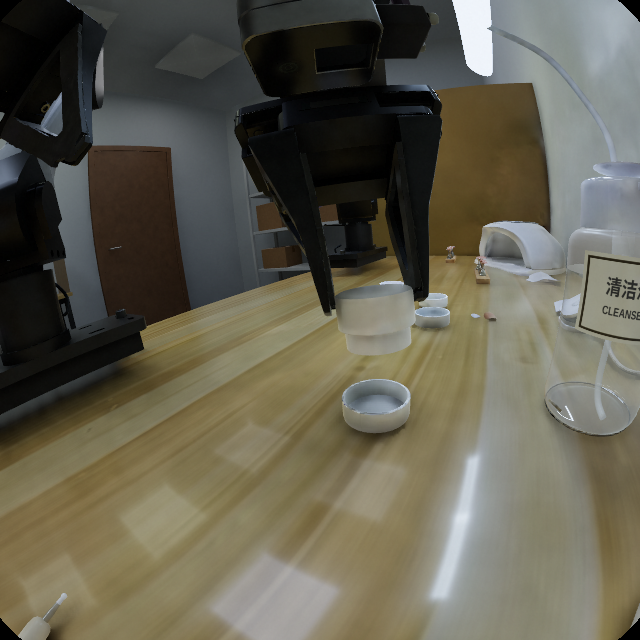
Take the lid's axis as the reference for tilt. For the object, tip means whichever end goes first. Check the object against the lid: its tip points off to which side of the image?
Right
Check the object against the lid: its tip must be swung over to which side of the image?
Left
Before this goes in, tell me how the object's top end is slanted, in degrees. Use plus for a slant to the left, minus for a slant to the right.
+3°
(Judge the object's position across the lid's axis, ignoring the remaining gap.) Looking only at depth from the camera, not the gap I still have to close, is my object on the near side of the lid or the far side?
It's on the near side.
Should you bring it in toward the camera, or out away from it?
Out away from it
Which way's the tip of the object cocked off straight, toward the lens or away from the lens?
Toward
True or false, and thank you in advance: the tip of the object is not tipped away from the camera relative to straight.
True
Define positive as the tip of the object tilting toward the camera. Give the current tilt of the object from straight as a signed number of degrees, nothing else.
3
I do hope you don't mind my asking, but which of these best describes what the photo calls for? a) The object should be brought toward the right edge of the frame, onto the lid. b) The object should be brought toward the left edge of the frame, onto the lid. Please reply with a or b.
b
